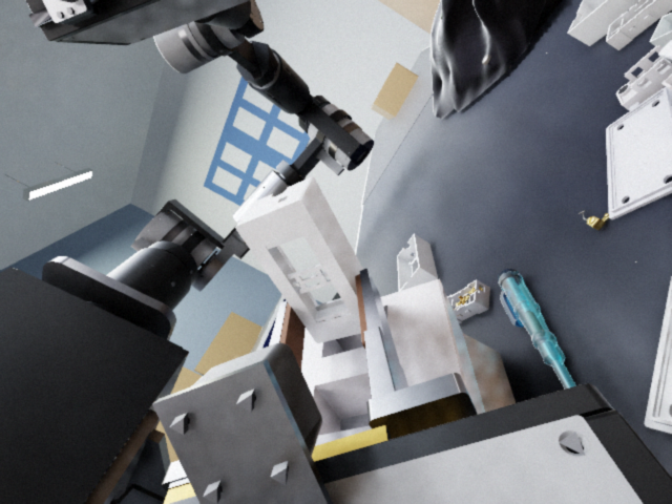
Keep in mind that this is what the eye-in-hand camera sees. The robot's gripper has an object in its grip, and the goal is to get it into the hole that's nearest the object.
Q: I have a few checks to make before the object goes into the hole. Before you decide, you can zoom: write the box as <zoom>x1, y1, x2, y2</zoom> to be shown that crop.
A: <zoom>190, 140, 470, 420</zoom>
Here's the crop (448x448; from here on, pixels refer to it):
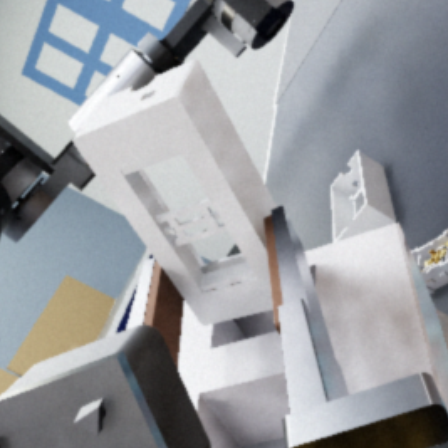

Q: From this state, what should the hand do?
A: Roll the object 2.2° anticlockwise, as seen from its rear end. Shift the object 4.6 mm toward the viewer. Then slide it straight in.

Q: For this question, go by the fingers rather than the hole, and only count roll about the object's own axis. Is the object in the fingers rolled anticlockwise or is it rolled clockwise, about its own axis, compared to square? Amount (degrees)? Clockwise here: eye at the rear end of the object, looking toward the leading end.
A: Clockwise, 9.2°

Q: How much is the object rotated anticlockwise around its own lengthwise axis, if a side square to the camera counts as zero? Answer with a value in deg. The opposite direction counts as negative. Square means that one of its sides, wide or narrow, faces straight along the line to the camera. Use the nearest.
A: -27.6

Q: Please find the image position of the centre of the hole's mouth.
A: (262, 305)

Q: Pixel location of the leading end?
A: (252, 291)

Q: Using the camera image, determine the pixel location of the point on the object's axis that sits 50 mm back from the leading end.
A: (181, 176)

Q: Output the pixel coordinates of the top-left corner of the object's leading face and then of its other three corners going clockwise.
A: (211, 280), (303, 255), (301, 303), (200, 328)

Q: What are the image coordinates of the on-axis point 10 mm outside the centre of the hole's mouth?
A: (249, 285)

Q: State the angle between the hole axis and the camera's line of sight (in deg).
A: 51.1°

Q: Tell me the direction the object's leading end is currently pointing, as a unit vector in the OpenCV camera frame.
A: [0.44, 0.78, 0.45]

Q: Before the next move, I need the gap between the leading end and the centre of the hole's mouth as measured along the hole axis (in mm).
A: 3.9 mm

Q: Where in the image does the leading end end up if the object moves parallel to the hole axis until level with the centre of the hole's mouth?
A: (257, 299)

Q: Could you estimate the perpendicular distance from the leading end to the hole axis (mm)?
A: 4.6 mm
